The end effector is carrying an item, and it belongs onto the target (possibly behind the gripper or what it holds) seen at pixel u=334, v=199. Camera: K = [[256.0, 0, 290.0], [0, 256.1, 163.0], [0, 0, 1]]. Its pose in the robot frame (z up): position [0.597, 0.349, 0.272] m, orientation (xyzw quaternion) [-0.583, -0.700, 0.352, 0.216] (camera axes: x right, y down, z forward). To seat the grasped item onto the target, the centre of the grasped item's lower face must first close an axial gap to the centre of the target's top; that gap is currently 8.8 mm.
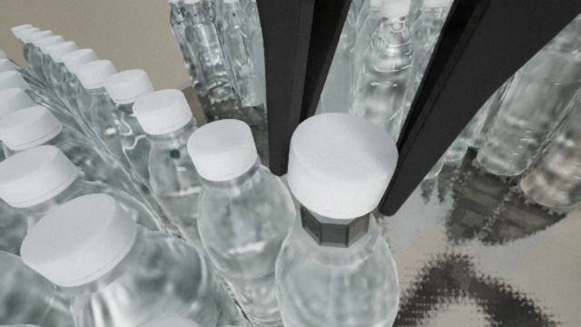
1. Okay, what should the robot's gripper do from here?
Tilt the item's top 10 degrees left and 4 degrees away from the camera, pivoting on its leading end. Then guide it straight on.
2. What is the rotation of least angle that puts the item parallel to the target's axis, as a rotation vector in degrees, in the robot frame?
[10, -3, 0]
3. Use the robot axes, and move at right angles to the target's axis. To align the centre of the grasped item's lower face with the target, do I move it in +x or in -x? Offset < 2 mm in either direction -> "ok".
ok
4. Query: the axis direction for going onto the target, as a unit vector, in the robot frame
[0.00, 0.00, -1.00]
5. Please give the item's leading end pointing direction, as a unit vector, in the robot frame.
[-0.05, -0.18, -0.98]
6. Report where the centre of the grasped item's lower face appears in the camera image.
(334, 178)
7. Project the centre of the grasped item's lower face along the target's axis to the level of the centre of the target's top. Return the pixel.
(334, 197)
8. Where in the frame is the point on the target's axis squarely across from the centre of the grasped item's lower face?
(335, 179)
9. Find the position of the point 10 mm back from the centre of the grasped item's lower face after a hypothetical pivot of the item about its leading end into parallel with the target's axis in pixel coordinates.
(335, 152)
